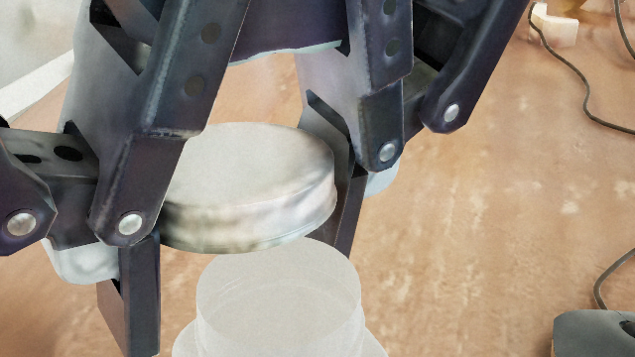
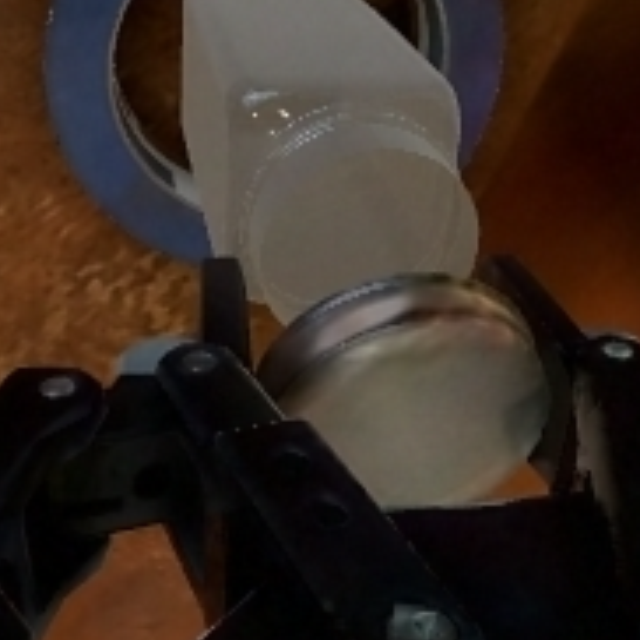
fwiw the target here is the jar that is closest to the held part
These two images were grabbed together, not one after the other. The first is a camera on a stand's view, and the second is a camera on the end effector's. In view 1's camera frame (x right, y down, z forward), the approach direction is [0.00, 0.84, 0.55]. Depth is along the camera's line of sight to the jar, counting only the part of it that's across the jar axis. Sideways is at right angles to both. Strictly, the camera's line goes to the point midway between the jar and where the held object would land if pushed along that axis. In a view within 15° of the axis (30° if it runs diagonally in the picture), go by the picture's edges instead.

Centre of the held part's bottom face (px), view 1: [236, 201]
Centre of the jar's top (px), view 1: [278, 285]
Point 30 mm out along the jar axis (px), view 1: [274, 171]
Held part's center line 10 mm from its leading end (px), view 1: [233, 160]
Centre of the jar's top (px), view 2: [372, 256]
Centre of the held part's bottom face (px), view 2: [394, 388]
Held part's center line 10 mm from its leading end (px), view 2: [408, 435]
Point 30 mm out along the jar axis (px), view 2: [430, 367]
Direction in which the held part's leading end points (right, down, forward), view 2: [-0.07, -0.56, 0.83]
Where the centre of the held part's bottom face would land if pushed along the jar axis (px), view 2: [370, 336]
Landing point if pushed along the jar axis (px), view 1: [240, 251]

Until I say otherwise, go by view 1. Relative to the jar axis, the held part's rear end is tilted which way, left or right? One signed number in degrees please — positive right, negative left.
0

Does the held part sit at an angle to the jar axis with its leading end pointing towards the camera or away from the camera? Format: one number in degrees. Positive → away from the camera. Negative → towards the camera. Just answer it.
-7

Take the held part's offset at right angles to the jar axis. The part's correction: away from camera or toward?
Toward the camera.

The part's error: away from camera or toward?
Away from the camera.

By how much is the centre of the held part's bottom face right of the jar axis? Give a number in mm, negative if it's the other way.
-8

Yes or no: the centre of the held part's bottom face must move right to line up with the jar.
Yes

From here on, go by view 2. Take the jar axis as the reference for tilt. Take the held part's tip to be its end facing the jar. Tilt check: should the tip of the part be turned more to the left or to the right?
left
